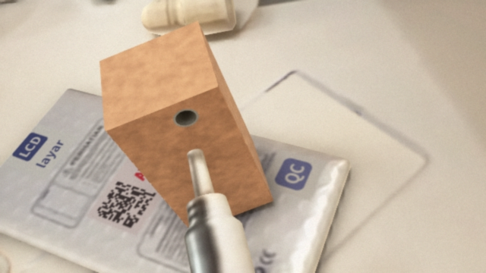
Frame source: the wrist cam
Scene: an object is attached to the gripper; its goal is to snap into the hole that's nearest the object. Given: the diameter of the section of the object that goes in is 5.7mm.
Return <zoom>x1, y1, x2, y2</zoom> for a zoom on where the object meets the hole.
<zoom>110, 83, 300, 273</zoom>
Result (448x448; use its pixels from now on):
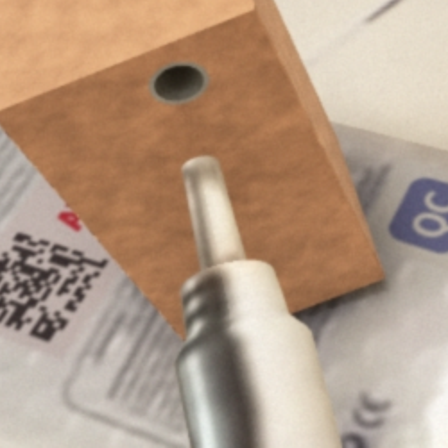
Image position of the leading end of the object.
(200, 165)
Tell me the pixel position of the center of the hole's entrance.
(179, 83)
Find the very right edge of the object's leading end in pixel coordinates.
(219, 161)
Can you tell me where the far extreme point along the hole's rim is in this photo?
(182, 99)
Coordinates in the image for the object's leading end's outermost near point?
(198, 156)
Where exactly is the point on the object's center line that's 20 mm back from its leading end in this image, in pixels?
(232, 303)
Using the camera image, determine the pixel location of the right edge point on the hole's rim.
(203, 77)
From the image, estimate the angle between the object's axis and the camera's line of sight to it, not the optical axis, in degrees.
61
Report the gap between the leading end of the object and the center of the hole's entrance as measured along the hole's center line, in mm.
11.4
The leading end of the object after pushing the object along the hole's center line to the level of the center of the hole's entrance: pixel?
(185, 104)
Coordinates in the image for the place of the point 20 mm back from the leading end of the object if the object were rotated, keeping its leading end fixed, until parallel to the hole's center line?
(229, 290)
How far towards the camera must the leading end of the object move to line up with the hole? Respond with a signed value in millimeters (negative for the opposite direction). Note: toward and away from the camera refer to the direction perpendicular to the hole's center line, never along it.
4.4
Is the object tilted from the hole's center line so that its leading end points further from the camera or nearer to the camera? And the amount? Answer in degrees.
11 degrees nearer
